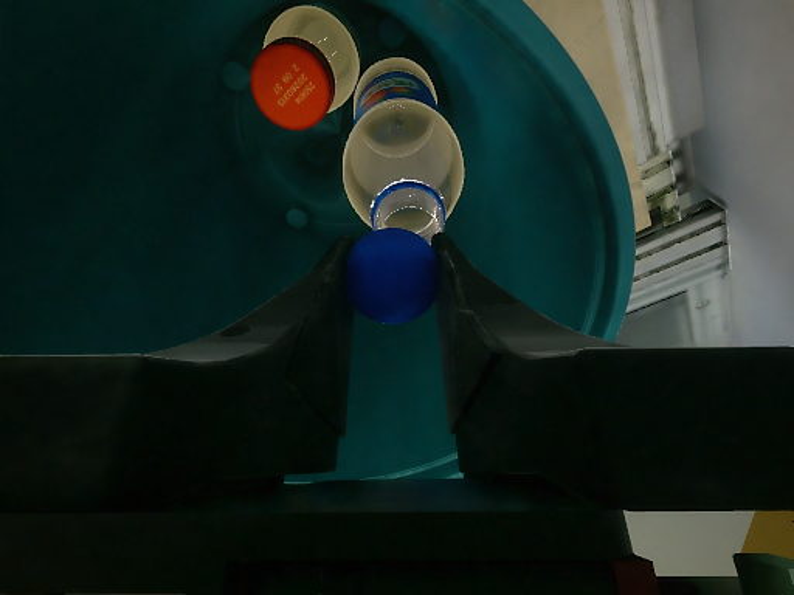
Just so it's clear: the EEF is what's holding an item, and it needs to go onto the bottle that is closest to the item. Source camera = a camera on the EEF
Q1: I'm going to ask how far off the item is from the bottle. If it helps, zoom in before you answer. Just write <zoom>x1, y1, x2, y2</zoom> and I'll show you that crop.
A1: <zoom>320, 150, 480, 310</zoom>
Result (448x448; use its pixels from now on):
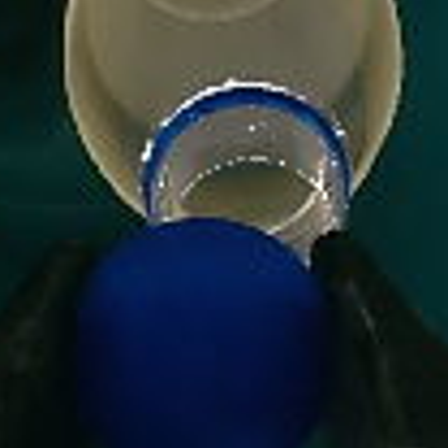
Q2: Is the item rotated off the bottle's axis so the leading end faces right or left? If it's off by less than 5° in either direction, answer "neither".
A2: neither
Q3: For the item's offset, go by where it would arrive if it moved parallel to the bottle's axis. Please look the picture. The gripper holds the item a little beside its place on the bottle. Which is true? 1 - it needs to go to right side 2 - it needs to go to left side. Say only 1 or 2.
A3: 1
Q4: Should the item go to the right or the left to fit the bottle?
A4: It should go to the right.
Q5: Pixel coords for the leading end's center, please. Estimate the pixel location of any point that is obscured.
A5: (202, 331)
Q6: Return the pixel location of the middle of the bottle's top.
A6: (251, 235)
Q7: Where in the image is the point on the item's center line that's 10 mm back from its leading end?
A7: (203, 376)
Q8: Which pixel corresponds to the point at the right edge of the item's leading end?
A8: (326, 322)
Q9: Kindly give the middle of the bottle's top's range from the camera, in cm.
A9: 15.5 cm
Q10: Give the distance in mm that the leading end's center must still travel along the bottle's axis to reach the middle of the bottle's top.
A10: 23.2 mm
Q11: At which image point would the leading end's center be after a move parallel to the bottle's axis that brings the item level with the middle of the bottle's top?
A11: (198, 236)
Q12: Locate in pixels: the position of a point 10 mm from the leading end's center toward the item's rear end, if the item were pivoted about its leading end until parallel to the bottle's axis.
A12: (204, 381)
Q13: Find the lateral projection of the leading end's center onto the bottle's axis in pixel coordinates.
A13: (261, 330)
